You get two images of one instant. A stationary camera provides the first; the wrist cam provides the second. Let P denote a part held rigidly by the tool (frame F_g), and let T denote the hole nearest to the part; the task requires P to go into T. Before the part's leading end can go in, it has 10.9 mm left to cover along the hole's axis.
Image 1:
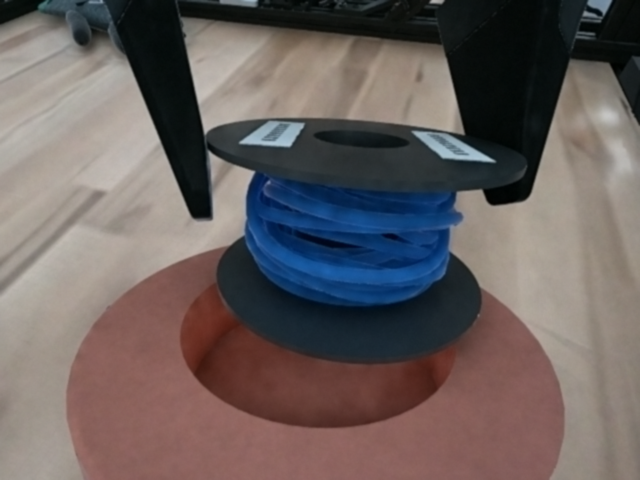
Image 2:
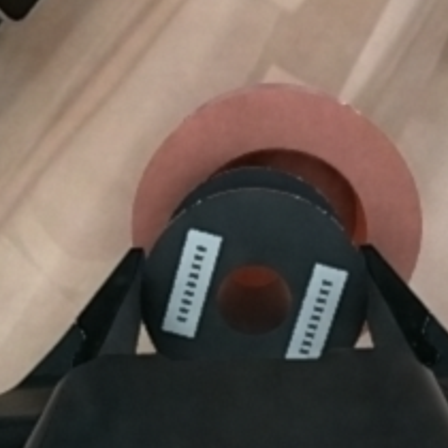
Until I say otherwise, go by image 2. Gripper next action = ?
Tilt the part's back end 4 degrees further from the camera, pivoting on its leading end. Move the part 9 mm to the right and 4 mm nearer to the camera. Then push it straight in.
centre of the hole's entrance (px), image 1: (319, 314)
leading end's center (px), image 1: (346, 269)
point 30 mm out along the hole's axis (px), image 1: (325, 211)
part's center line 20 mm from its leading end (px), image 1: (354, 203)
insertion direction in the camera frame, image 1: [-0.05, 0.92, 0.38]
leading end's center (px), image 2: (254, 258)
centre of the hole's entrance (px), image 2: (276, 236)
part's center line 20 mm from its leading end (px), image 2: (254, 279)
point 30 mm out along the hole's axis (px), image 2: (279, 269)
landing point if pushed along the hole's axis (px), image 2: (255, 247)
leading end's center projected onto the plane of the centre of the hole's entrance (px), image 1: (343, 302)

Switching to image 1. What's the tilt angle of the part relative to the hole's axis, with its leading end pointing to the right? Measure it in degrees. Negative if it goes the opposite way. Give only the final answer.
-1

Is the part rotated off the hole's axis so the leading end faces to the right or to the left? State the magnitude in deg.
1 degree left

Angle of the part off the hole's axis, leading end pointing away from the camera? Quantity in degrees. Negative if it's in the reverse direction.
+3

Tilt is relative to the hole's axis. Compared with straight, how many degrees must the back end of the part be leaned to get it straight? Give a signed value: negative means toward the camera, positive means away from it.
+3°
